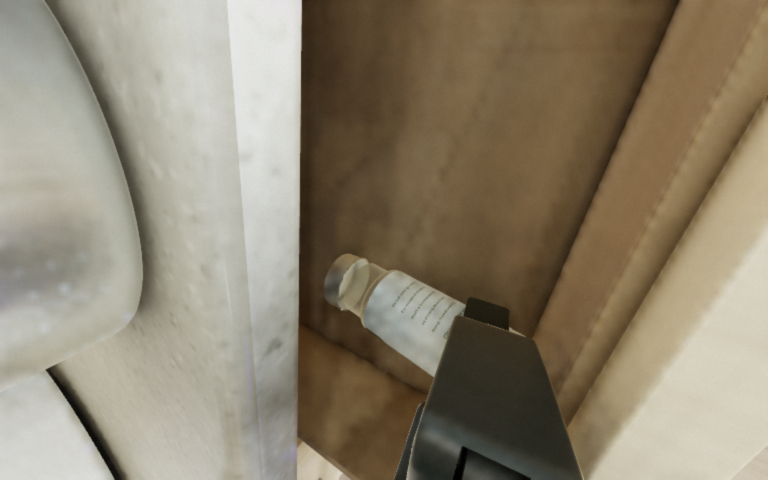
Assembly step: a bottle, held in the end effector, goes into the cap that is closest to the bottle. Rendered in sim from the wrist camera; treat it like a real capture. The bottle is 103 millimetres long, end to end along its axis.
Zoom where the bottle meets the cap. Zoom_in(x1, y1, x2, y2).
zoom_in(250, 180, 460, 390)
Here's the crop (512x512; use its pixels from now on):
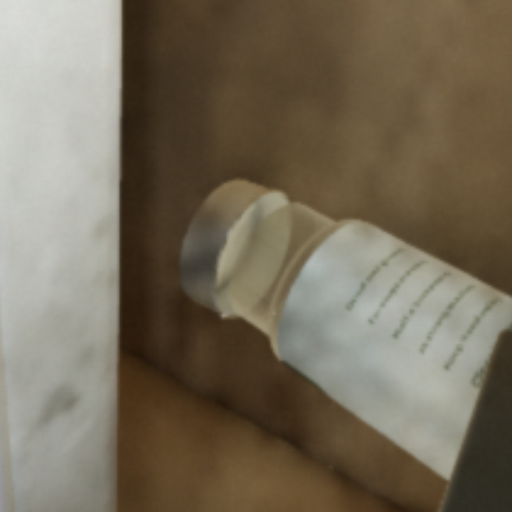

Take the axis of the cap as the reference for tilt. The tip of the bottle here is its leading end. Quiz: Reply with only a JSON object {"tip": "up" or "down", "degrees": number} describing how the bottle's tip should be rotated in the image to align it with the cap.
{"tip": "down", "degrees": 7}

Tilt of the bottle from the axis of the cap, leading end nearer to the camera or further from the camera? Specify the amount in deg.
Further, 7 degrees

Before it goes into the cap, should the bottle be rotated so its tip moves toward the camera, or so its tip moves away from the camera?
It should be rotated so its tip moves toward the camera.

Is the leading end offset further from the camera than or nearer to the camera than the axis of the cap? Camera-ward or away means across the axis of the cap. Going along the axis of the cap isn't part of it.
Nearer

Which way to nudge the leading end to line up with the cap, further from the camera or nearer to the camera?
Further
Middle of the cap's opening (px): (255,254)
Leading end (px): (275,260)
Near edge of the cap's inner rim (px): (225,241)
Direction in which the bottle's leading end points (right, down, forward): [-0.77, -0.35, 0.53]
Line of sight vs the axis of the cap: 63 degrees
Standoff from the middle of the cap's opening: 9 mm
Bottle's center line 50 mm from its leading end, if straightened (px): (438,330)
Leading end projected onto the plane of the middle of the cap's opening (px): (249,249)
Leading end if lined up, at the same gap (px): (281,265)
